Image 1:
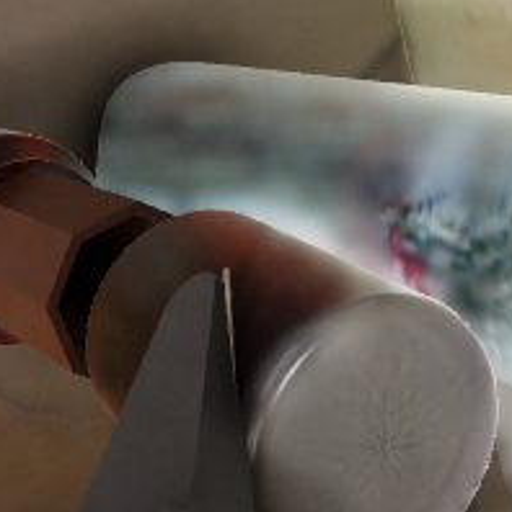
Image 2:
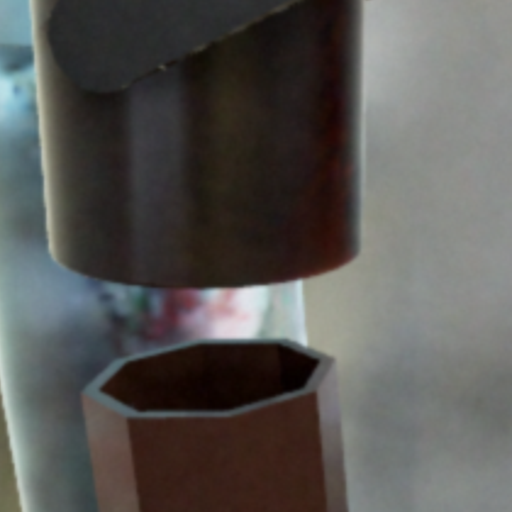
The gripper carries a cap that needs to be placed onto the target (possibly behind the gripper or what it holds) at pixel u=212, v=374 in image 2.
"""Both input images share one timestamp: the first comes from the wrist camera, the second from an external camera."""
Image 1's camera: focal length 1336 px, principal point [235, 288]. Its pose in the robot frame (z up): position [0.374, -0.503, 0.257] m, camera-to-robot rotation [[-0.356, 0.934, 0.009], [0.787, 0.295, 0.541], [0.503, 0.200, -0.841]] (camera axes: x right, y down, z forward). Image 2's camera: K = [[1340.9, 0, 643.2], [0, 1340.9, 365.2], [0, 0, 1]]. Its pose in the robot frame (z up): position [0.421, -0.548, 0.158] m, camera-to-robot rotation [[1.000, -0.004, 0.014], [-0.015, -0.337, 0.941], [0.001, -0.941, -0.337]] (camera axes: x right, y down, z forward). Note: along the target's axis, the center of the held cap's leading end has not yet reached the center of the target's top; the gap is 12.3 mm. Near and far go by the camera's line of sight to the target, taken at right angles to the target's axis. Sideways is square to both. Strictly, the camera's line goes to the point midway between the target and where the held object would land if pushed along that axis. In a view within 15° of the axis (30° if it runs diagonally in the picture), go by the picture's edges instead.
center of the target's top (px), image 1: [138, 297]
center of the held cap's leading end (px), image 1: [200, 330]
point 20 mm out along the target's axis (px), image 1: [218, 335]
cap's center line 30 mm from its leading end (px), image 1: [339, 417]
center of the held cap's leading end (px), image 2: [212, 247]
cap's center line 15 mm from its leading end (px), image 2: [204, 92]
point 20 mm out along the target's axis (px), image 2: [189, 174]
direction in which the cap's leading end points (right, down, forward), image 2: [-0.06, 0.94, 0.34]
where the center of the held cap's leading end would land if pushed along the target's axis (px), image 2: [225, 366]
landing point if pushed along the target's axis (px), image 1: [152, 308]

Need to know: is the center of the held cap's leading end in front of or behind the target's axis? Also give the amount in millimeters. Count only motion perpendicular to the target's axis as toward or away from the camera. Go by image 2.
behind, 2.1 mm

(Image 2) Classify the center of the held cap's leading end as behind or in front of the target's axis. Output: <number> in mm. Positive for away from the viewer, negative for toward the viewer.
+2.1

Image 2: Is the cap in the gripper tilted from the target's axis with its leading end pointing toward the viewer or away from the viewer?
away

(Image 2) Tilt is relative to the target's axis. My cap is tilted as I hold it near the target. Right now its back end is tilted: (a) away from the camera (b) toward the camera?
b
